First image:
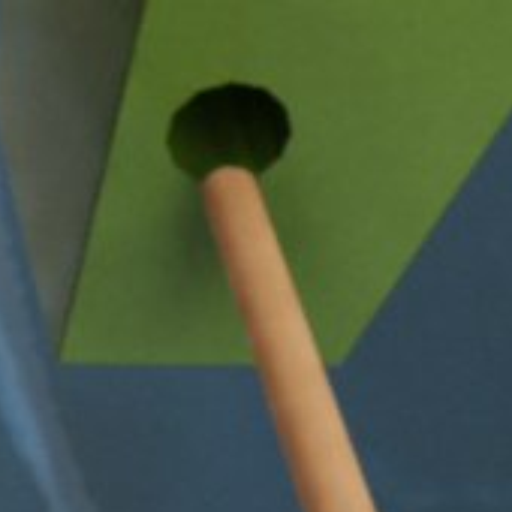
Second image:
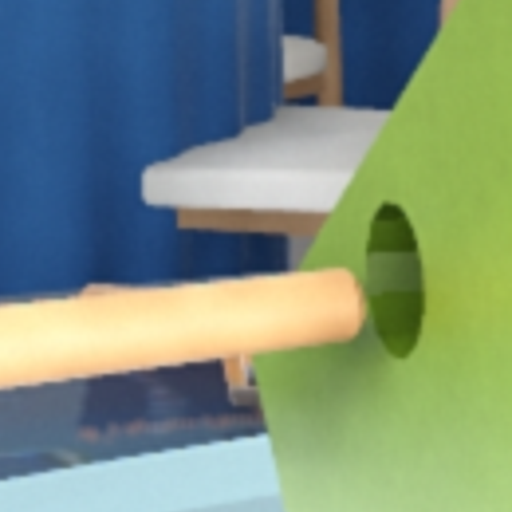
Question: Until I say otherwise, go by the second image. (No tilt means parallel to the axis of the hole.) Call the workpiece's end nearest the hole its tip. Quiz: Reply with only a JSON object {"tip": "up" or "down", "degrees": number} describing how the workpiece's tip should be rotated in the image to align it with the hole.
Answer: {"tip": "down", "degrees": 1.8}

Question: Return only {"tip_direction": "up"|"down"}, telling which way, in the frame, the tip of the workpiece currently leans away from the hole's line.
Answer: {"tip_direction": "up"}

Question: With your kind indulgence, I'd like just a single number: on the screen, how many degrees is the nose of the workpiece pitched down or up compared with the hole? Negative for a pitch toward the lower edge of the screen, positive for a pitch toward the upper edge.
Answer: +1.8°

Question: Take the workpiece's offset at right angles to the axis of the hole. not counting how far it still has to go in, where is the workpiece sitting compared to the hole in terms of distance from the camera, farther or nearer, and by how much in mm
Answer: farther, 3 mm

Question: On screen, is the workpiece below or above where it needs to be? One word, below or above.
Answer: below
